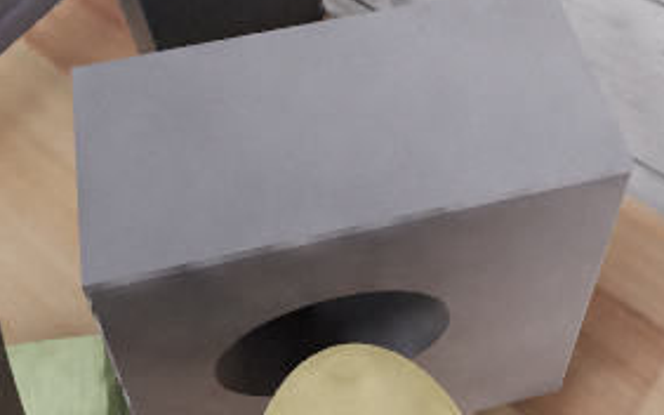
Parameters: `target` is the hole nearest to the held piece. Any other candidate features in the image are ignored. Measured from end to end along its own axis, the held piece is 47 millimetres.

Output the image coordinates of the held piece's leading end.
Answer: [335, 353]
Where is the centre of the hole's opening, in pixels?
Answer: [334, 346]
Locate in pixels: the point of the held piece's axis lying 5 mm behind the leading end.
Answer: [343, 387]
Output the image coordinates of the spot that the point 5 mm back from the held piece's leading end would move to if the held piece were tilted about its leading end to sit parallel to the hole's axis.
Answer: [343, 388]
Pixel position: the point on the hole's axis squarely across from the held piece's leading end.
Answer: [338, 363]
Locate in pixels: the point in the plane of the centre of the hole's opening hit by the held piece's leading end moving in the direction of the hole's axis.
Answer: [332, 336]
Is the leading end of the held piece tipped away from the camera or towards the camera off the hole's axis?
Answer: away
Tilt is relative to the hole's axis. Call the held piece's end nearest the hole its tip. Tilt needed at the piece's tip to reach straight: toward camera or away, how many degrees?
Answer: Toward, 3°
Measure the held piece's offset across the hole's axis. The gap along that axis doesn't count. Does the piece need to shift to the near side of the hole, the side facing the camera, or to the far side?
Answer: far
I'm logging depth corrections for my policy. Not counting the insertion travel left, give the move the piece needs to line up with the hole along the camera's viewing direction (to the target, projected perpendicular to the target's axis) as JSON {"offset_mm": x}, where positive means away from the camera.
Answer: {"offset_mm": 4.0}
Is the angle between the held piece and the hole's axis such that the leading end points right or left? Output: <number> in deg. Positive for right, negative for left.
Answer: -1
